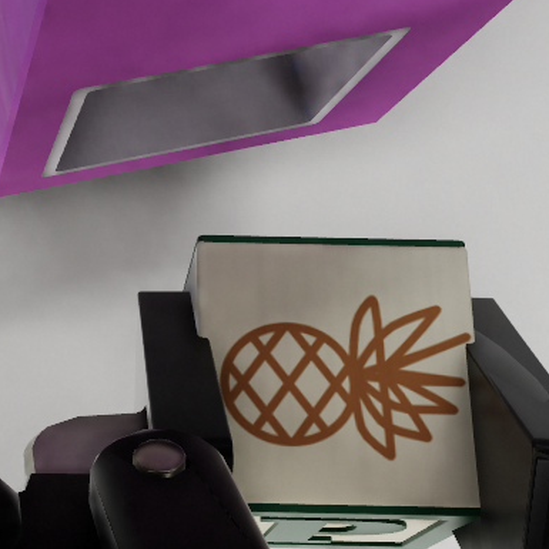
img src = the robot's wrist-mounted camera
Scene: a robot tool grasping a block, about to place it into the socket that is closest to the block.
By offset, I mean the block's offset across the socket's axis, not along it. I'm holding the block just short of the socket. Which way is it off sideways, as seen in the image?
Right.

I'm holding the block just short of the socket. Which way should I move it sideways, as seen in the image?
Left.

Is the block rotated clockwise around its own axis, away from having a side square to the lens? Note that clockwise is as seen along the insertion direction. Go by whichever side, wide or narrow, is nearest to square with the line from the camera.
Yes

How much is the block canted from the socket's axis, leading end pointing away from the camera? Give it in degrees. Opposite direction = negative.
11

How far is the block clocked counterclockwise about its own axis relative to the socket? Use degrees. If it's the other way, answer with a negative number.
5

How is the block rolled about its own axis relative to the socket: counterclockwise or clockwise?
Counterclockwise

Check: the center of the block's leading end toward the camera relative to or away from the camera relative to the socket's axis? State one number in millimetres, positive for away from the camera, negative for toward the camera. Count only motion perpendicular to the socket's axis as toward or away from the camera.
10

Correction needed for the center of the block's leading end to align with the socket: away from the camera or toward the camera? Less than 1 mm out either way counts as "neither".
Toward

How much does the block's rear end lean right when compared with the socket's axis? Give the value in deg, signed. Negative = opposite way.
-12

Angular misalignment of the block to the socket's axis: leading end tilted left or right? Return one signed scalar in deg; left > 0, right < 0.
-12

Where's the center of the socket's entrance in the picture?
(211, 108)

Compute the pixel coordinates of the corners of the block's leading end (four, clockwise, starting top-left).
(196, 233), (467, 239), (408, 312), (177, 307)

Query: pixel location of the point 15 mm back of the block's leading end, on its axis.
(316, 402)

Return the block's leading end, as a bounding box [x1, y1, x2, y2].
[177, 233, 467, 312]

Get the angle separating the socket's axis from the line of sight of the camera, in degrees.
76

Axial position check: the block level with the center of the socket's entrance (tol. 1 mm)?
No

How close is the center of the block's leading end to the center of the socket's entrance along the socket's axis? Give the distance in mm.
20 mm

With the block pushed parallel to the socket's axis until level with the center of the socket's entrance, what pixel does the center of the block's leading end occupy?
(267, 114)

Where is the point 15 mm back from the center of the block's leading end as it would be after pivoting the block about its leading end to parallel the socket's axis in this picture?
(344, 401)

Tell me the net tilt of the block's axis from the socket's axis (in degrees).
16
